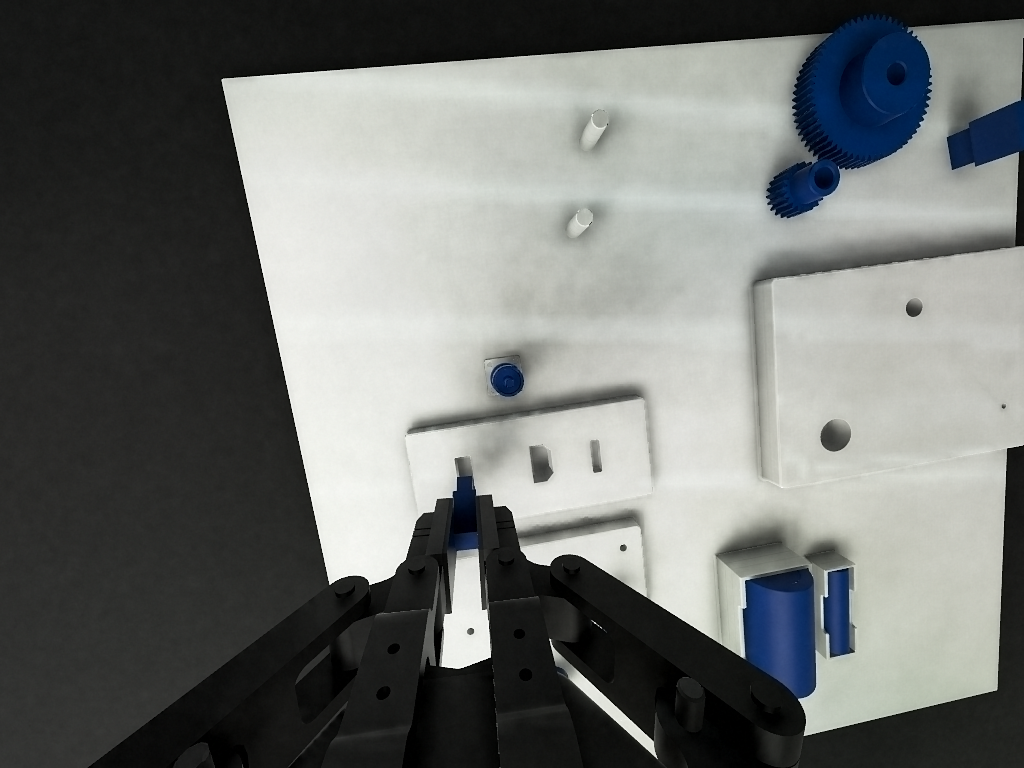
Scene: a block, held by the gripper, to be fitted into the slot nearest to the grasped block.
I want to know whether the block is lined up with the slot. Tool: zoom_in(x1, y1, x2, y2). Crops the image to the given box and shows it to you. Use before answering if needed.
zoom_in(400, 410, 550, 560)
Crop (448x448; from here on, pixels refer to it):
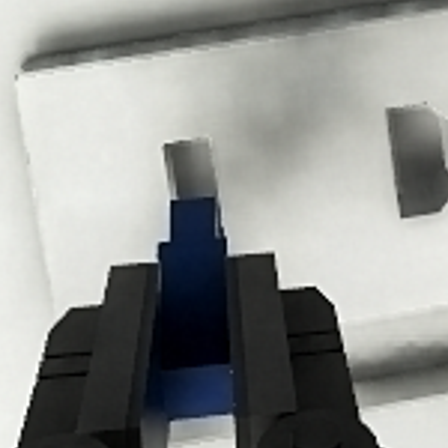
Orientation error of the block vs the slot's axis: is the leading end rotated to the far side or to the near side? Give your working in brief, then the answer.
If it were straight, the block would be seen about 23° from end-on
It's seen about 44° from end-on
Its tail end leans 44 - 23 = 21° to the far side, so its leading end points to the near side
So: Near side
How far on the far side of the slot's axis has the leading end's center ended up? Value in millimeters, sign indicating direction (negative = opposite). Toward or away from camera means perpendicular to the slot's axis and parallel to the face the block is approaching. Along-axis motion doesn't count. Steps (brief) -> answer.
Leading end at [197, 244], slot at [195, 198]
Gap along the axis ≈ 13.9 mm
Pushed straight in, it lands at [199, 209]
Its miss has a component of 11.1 px to the far side
Scale that way ≈ 6.04 px/mm
Offset = 11.1 / 6.04 = 1.8 mm
So: 1.8
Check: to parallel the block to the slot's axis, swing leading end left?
No
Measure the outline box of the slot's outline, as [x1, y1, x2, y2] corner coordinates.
[161, 136, 227, 260]
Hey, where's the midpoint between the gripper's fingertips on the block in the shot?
[197, 350]
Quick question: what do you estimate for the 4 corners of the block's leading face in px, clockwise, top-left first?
[169, 200], [215, 196], [222, 286], [180, 290]
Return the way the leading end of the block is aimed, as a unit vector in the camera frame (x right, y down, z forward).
[-0.11, -0.47, 0.87]
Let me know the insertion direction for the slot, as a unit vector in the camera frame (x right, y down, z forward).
[-0.10, -0.12, 0.99]
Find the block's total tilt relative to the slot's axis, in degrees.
22°
